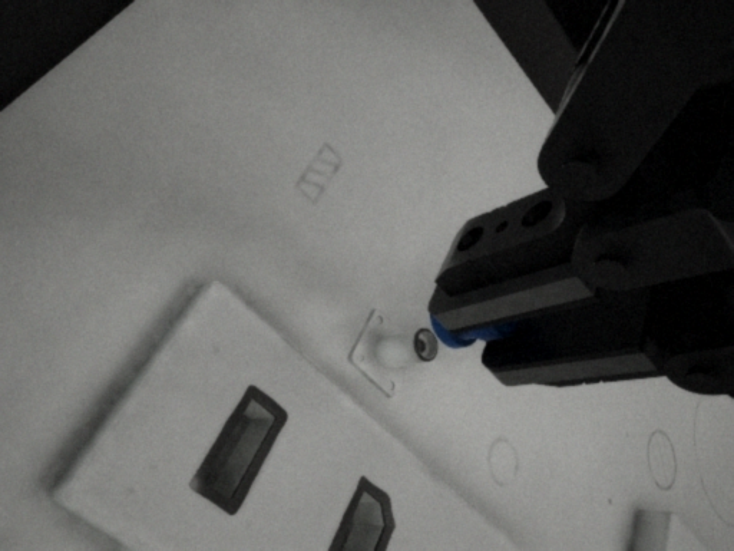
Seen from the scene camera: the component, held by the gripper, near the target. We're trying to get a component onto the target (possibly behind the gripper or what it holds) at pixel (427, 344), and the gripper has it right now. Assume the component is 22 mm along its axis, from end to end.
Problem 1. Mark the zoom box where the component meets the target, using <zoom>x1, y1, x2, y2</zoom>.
<zoom>330, 260, 480, 410</zoom>
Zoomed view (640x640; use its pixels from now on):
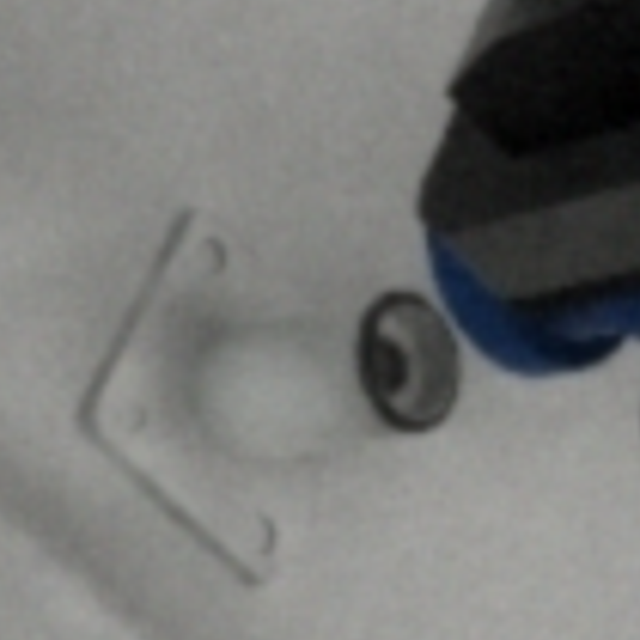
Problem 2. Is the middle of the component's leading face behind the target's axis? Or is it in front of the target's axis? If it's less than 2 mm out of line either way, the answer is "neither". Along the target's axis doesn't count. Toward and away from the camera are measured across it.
in front
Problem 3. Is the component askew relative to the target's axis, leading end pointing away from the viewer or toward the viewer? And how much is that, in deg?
away, 2 degrees
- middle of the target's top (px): (414, 360)
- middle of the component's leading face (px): (514, 247)
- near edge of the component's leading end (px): (423, 264)
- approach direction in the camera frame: [-0.65, 0.21, 0.73]
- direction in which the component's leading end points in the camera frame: [-0.63, 0.22, 0.75]
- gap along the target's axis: 12.2 mm
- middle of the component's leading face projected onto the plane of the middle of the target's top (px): (356, 281)
